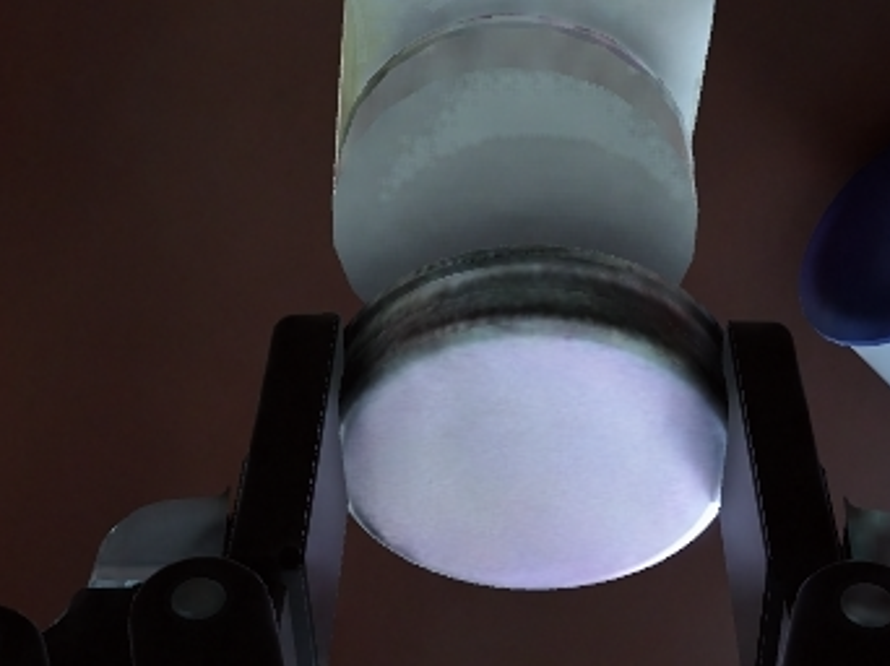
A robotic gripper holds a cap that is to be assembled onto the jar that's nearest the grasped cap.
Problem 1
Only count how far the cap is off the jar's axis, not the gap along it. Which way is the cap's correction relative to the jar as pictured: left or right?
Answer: Left
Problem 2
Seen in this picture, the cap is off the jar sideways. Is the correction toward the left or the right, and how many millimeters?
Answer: Toward the left, 2.4 mm
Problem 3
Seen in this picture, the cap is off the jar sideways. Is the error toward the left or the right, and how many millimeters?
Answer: Toward the right, 2.4 mm
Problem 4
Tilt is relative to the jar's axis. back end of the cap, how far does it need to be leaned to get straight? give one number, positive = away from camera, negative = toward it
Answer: -8°
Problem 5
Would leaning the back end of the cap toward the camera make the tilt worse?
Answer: No
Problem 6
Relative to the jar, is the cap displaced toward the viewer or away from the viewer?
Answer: Away from the viewer
